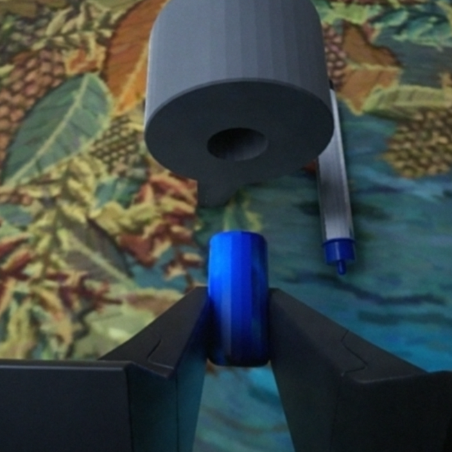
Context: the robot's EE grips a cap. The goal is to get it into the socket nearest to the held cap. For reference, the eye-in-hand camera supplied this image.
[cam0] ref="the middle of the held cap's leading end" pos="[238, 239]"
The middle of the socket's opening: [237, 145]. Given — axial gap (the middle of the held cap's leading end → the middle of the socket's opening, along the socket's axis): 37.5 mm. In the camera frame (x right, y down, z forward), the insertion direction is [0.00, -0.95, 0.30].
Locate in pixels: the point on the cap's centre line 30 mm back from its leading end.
[238, 342]

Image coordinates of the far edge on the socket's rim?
[237, 160]

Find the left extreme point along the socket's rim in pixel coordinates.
[206, 147]

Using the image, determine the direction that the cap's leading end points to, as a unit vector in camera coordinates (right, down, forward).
[0.03, -0.94, 0.33]

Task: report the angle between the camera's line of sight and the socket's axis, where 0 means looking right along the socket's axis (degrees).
59°

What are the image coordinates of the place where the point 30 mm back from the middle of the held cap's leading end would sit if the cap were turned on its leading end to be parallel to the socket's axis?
[241, 342]

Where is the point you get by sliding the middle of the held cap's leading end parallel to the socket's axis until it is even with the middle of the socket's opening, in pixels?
[235, 133]

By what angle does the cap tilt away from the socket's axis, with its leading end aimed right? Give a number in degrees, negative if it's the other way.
1

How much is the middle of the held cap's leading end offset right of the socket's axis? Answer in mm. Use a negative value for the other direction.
0

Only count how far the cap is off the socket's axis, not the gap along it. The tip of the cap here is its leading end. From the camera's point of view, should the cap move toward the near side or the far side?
Toward the far side.

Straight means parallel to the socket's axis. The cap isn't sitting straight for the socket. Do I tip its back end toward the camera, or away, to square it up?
Away

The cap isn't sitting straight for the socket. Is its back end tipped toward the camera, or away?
Toward

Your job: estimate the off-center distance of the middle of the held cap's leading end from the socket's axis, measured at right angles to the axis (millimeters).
8 mm
